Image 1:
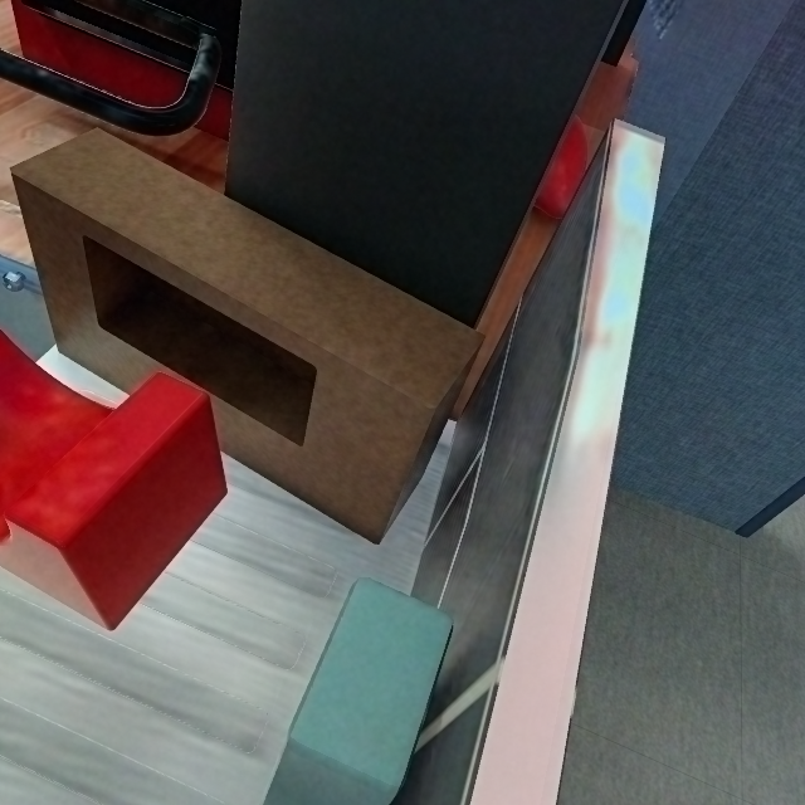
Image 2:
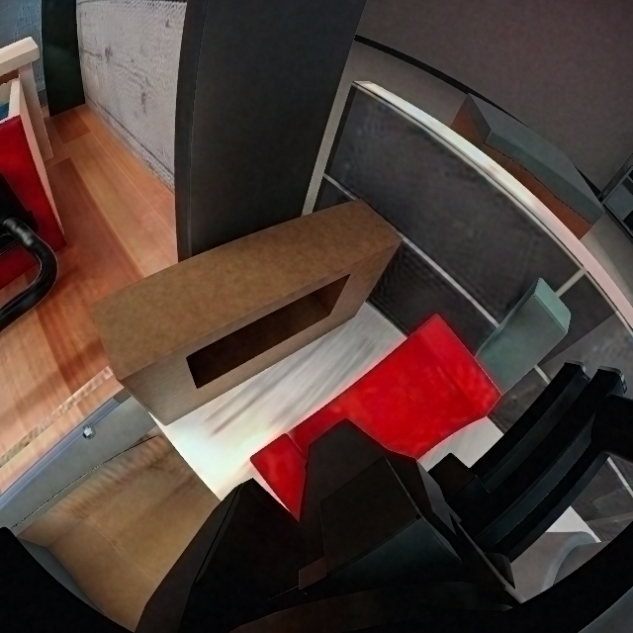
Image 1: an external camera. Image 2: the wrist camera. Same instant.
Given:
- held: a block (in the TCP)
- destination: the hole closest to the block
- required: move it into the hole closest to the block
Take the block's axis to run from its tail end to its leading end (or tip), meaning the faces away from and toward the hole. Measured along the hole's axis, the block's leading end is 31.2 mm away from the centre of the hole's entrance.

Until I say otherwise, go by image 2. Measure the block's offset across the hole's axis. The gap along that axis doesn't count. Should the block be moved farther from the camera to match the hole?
Yes
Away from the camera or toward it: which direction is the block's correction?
Away from the camera.
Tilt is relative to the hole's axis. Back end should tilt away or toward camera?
toward
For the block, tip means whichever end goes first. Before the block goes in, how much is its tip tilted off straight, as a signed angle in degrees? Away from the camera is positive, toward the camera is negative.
-2°
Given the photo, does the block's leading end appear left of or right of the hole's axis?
right
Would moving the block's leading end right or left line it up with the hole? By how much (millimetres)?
left, 7 mm
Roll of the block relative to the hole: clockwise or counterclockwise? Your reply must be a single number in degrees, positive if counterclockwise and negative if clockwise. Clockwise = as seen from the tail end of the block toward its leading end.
7
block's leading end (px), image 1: (80, 378)
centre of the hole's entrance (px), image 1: (196, 344)
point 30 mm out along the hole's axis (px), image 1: (97, 428)
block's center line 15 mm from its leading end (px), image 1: (12, 435)
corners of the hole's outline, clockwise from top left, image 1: (81, 232), (317, 367), (303, 448), (98, 326)
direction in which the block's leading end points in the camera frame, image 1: [0.44, -0.65, 0.62]
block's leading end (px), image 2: (343, 390)
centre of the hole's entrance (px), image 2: (272, 332)
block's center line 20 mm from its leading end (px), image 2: (388, 446)
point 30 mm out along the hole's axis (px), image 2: (324, 403)
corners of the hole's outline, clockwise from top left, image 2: (185, 357), (351, 272), (329, 315), (197, 389)
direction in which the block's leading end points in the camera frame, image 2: [-0.61, -0.75, 0.25]
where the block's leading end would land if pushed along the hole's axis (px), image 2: (279, 305)
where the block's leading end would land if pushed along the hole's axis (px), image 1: (196, 290)
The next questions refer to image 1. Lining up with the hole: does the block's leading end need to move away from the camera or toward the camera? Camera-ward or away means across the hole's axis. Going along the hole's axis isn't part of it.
away
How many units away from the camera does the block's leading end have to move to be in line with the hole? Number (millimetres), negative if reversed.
14
